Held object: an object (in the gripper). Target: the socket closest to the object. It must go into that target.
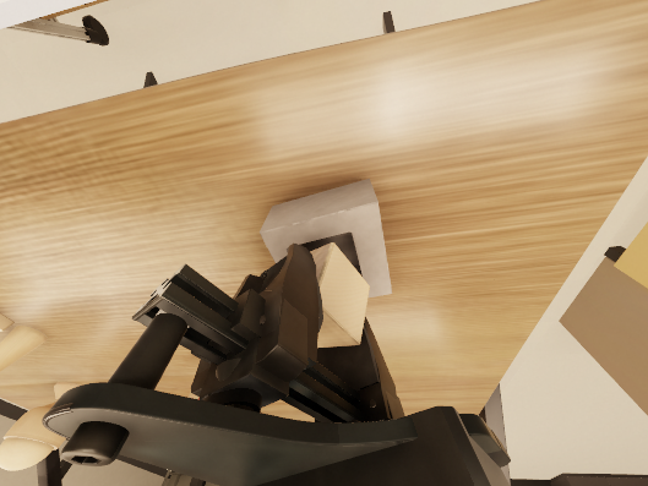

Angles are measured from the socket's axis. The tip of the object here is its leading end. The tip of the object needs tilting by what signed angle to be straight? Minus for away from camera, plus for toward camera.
-10.1°

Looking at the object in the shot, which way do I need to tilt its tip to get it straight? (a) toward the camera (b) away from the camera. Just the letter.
b

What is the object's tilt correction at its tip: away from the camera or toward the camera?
The tip needs 10.1° away from the camera.

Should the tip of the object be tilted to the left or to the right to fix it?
The tip should be tilted to the left.

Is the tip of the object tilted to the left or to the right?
The tip is tilted to the right.

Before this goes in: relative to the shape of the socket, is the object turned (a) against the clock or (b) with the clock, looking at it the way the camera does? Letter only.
a

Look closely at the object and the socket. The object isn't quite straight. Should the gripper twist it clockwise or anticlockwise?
clockwise

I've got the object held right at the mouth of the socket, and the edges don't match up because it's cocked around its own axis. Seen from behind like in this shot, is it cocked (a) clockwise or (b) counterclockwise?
b
